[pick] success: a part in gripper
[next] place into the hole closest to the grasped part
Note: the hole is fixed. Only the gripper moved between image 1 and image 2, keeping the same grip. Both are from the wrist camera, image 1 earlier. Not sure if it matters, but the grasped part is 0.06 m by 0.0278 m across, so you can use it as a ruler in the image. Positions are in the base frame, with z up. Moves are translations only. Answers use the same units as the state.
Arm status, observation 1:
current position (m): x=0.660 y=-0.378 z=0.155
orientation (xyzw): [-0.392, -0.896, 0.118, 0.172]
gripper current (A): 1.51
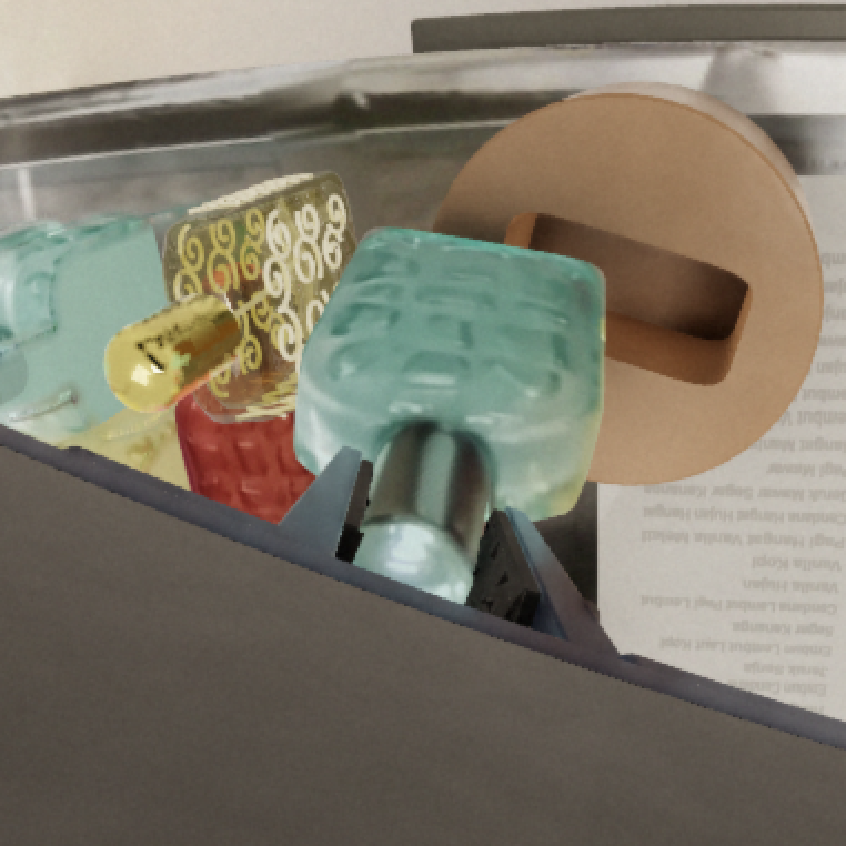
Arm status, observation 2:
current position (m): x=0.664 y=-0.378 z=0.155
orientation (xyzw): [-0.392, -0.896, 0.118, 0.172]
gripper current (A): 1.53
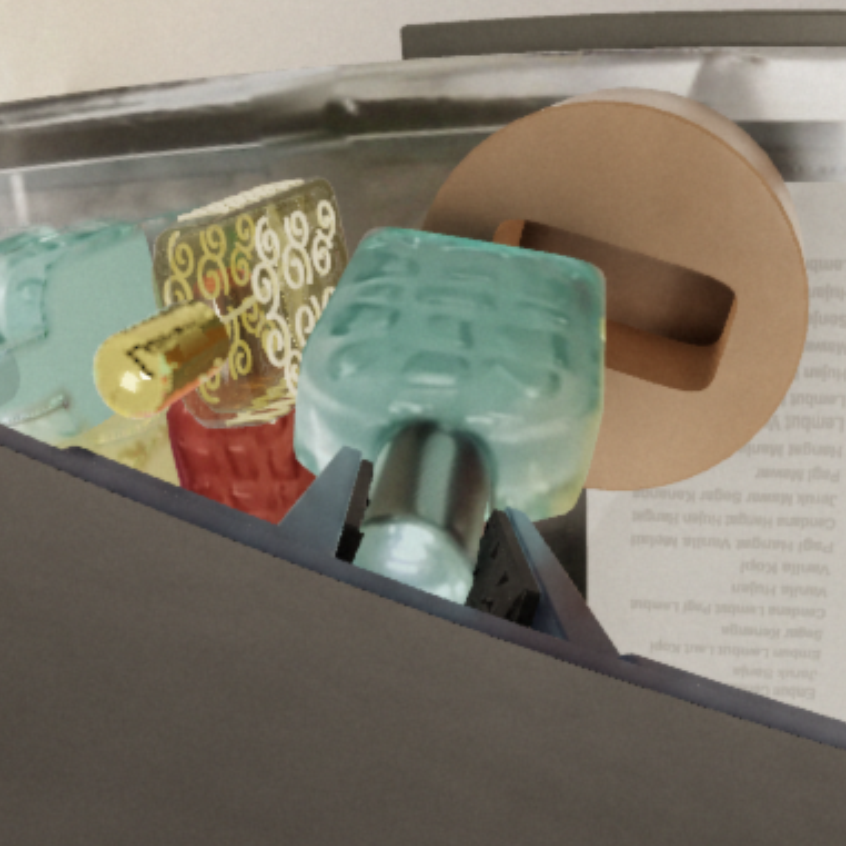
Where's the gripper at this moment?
x=0.664 y=-0.378 z=0.155
